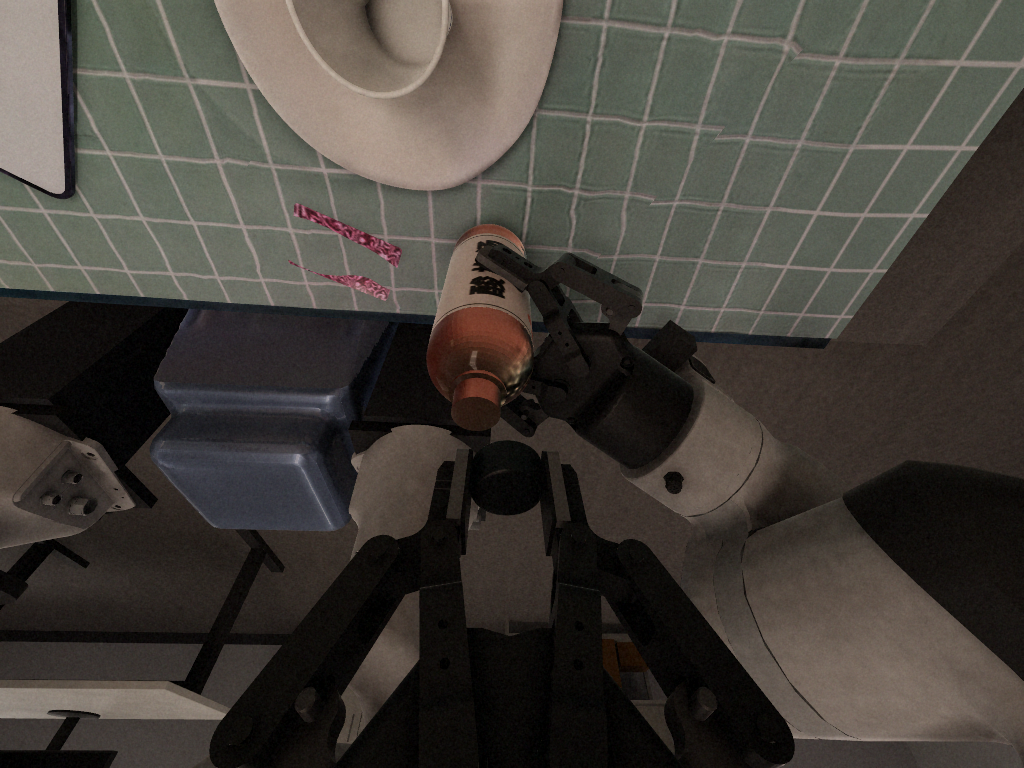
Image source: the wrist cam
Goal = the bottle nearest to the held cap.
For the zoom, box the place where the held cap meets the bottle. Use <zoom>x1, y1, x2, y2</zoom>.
<zoom>390, 340, 600, 550</zoom>
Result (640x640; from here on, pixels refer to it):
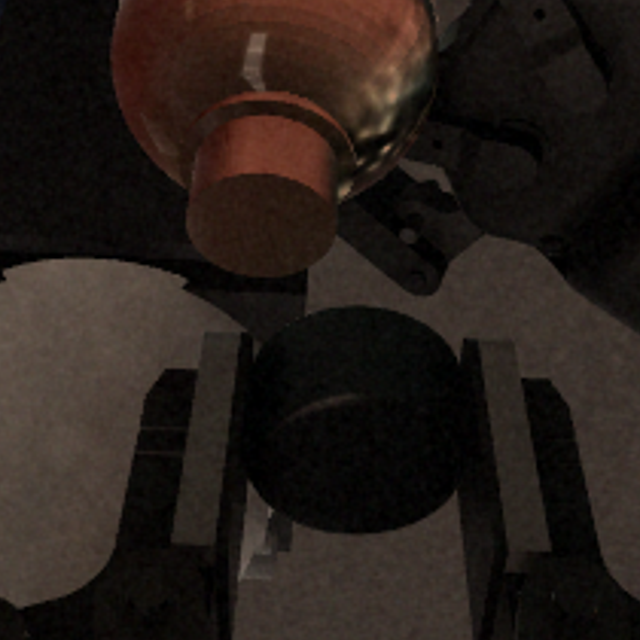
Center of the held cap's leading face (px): [356, 380]
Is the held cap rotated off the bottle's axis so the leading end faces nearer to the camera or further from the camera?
Further
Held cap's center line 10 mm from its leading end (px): [356, 434]
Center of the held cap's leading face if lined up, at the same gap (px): [247, 382]
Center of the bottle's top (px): [261, 227]
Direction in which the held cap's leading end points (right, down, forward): [-0.01, -0.58, 0.82]
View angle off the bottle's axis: 47°
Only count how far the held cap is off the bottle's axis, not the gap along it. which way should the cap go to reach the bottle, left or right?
left
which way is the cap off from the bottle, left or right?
right
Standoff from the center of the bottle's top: 31 mm
